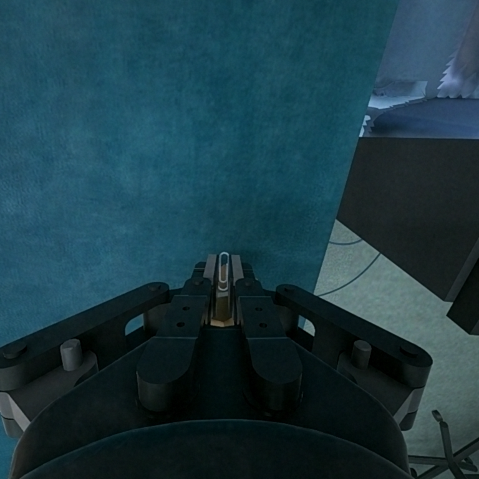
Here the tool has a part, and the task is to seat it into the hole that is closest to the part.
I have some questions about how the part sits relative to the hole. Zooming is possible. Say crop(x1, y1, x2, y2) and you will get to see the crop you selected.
crop(160, 220, 260, 320)
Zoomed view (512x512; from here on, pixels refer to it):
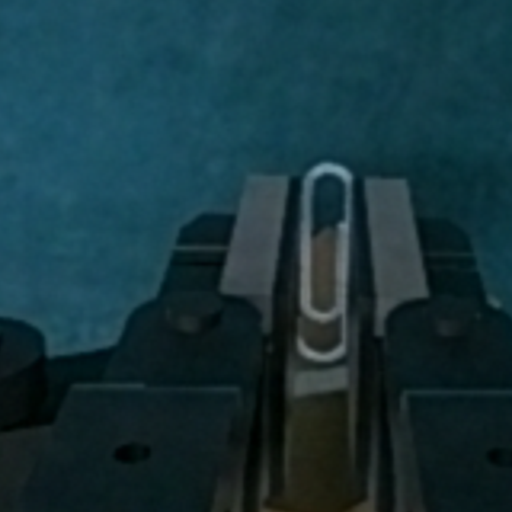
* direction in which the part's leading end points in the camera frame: [-0.05, 0.93, 0.37]
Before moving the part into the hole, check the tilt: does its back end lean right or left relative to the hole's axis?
right
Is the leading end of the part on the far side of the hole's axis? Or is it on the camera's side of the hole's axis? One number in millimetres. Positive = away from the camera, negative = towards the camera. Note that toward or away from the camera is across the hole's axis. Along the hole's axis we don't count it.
+3
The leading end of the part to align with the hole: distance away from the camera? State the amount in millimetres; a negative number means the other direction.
-3
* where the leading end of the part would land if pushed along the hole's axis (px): (321, 366)
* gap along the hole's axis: 1 mm
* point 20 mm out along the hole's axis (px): (299, 243)
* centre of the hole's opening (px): (326, 380)
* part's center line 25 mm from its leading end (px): (325, 186)
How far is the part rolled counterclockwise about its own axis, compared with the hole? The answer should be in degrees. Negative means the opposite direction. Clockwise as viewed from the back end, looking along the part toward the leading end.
-6
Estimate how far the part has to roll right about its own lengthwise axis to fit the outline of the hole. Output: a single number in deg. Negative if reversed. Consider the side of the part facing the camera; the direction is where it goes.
+6
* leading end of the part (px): (320, 361)
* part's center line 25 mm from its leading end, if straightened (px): (287, 190)
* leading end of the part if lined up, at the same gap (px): (325, 375)
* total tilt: 11 deg
